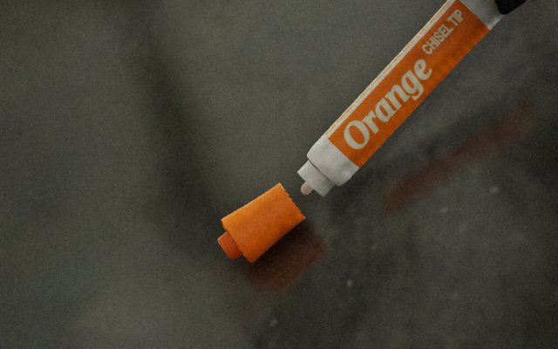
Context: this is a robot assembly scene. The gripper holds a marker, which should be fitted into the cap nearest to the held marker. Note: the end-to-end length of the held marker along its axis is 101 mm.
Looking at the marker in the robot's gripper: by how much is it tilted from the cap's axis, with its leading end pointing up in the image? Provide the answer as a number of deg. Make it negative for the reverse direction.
-11
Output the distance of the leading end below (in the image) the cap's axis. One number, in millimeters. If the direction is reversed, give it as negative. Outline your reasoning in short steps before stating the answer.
Leading end at [302, 193], cap at [292, 200]
Gap along the axis ≈ 4.2 mm
Pushed straight in, it lands at [292, 200]
Its miss has a component of 0.2 px up in the image
Scale that way ≈ 2.93 px/mm
Offset = 0.2 / 2.93 = 0.1 mm
So: -0.1
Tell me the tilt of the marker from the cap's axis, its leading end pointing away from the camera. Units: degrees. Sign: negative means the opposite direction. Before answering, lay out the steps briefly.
If it were straight, the marker would be seen about 89° from end-on
It's seen about 85° from end-on
Its tail end leans 89 - 85 = 4° toward the camera, so its leading end points away from the camera
So: 4
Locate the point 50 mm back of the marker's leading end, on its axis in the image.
[402, 85]
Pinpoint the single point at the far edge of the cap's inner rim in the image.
[292, 200]
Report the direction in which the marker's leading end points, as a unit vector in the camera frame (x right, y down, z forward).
[-0.68, 0.73, 0.09]
